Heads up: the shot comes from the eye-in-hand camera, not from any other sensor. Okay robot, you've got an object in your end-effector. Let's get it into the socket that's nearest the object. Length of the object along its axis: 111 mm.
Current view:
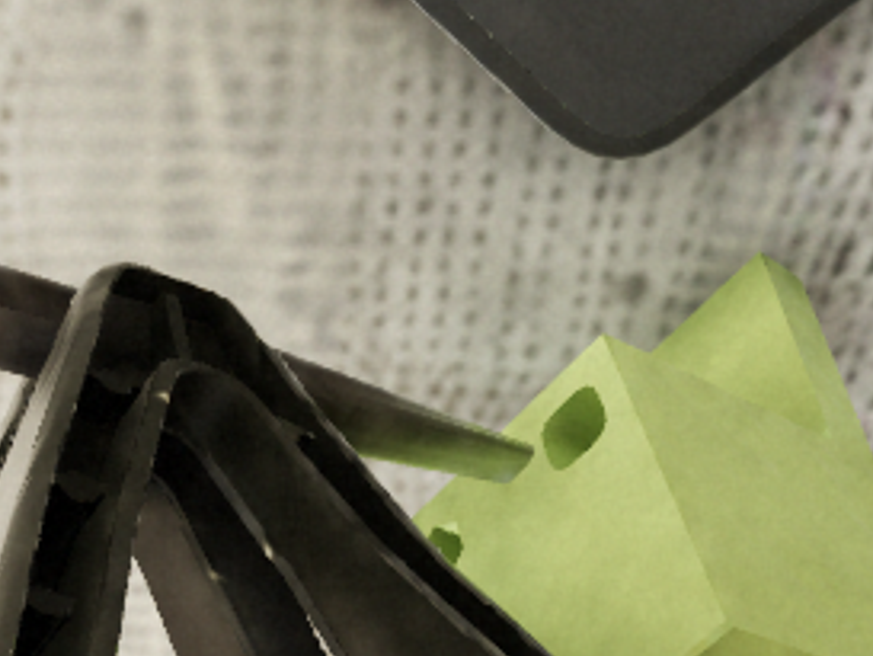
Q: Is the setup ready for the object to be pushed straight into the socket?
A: Not yet. Tilt the object's back end 4 degrees up in the image, pivoting on its leading end. Move the object 5.5 mm up in the image and 2.9 mm toward the camera. Then push it straight in.
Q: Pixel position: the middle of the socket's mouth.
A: (573, 428)
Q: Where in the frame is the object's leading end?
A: (518, 464)
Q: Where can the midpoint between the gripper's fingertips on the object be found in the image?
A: (130, 332)
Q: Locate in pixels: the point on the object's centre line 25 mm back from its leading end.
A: (316, 407)
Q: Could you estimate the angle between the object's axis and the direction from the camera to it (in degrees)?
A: 51 degrees
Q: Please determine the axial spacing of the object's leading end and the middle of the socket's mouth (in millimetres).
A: 2.5 mm
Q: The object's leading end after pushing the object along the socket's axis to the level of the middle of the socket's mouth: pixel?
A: (536, 471)
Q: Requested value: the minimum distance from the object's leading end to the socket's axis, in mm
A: 6.2 mm
